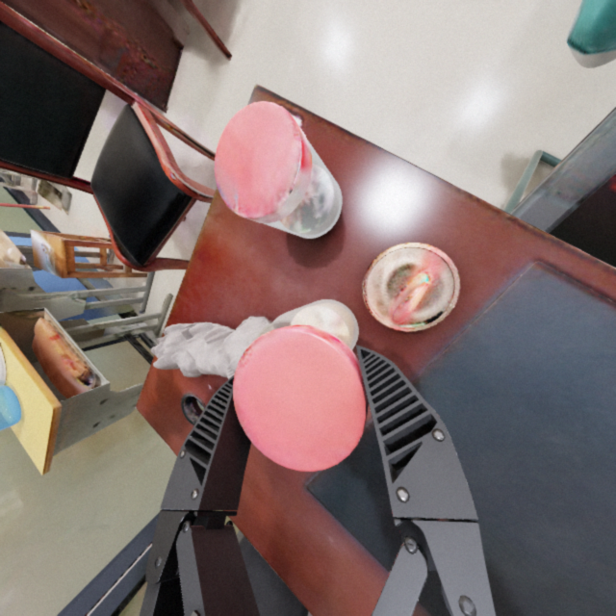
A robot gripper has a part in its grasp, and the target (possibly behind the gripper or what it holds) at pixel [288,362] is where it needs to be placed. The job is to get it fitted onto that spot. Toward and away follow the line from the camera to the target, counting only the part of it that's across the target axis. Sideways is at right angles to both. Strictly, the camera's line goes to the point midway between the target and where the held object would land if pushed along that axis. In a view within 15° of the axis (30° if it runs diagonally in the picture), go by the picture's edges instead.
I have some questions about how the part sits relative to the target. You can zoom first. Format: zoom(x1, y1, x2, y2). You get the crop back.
zoom(230, 250, 510, 530)
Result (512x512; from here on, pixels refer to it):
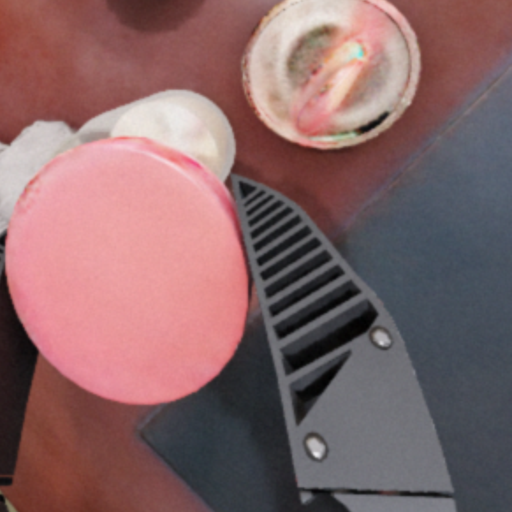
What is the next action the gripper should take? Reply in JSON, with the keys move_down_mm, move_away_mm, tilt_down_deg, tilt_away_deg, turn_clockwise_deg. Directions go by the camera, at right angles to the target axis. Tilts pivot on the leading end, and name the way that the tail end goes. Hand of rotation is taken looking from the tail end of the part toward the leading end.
{"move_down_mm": -18.1, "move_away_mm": 18.4, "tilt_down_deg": 3, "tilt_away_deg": 8, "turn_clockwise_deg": 0}
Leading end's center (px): (132, 252)
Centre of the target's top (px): (106, 205)
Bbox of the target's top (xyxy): [41, 128, 181, 278]
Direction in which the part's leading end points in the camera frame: [0.32, -0.02, 0.95]
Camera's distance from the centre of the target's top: 16.7 cm
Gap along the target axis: 31.6 mm
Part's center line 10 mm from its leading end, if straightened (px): (118, 269)
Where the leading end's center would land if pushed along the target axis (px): (166, 211)
